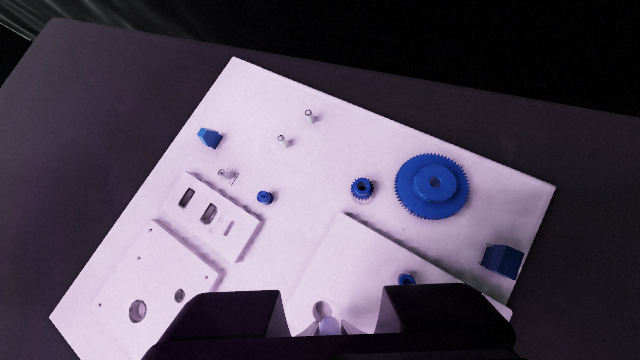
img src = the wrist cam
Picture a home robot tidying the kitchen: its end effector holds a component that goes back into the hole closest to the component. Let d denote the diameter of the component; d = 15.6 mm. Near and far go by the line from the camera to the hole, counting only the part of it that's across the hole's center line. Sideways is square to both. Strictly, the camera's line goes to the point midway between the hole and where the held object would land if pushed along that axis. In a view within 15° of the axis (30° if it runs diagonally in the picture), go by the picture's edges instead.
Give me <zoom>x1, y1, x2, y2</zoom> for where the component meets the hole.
<zoom>280, 260, 380, 360</zoom>
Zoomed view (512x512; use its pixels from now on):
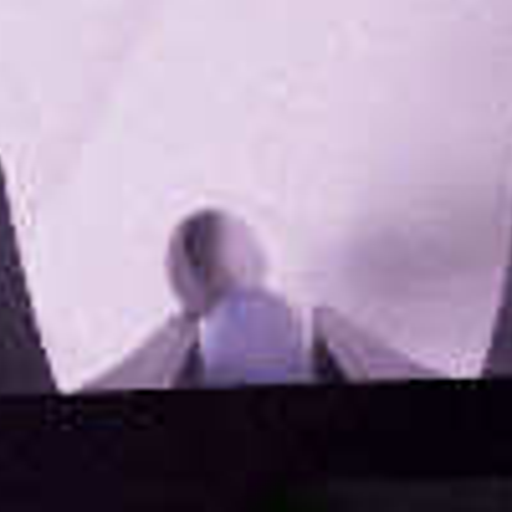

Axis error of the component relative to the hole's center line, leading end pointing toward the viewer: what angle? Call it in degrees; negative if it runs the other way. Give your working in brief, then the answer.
Leading end at [255, 350]
10 mm back along its center line: [256, 371]
If it were straight, that would be at [245, 383]
The difference has a component of 15.7 px toward the viewer
At about 8.11 px/mm, that's 15.7 / 8.11 = 1.9 mm
Its back end leans asin(1.9 / 10) = 11° that way, so its leading end points away from the viewer
Final answer: -11

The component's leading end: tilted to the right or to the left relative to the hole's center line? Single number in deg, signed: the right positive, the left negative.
-5

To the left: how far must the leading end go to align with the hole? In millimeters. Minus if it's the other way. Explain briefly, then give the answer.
Leading end at [255, 350], hole at [216, 264]
Gap along the axis ≈ 24.2 mm
Pushed straight in, it lands at [275, 287]
Its miss has a component of 64.2 px to the right
Scale that way ≈ 6.32 px/mm
Offset = 64.2 / 6.32 = 10.2 mm
Final answer: +10.2

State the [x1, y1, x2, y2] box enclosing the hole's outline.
[166, 208, 266, 322]

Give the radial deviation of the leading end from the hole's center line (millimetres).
10.3 mm
